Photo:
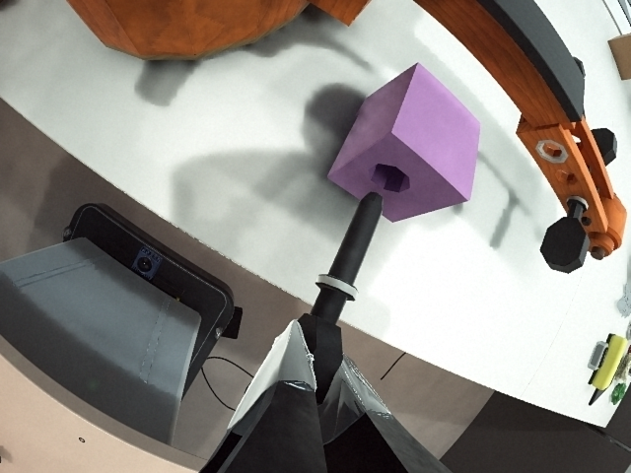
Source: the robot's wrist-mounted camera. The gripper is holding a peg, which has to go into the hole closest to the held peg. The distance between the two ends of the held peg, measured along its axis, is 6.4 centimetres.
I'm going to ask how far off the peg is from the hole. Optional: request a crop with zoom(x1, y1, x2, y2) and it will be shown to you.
zoom(320, 140, 470, 290)
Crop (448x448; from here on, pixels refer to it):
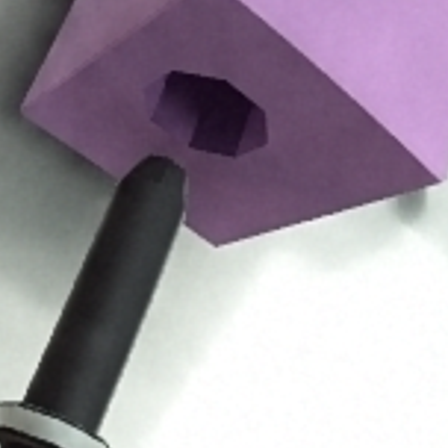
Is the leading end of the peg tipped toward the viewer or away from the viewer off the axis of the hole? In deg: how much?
away, 0.4°
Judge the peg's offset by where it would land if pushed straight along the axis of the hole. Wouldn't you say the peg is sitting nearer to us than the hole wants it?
No
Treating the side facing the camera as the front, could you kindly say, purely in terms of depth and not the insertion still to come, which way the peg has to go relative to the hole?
Toward the front
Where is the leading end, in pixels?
(164, 167)
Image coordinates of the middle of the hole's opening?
(205, 116)
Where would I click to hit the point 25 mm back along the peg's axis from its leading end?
(72, 388)
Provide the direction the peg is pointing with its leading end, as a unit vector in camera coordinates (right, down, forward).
[0.41, -0.86, 0.31]
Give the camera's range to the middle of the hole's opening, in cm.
8.5 cm
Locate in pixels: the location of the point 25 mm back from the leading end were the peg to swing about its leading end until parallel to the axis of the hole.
(73, 388)
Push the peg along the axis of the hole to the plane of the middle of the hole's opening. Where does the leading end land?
(175, 138)
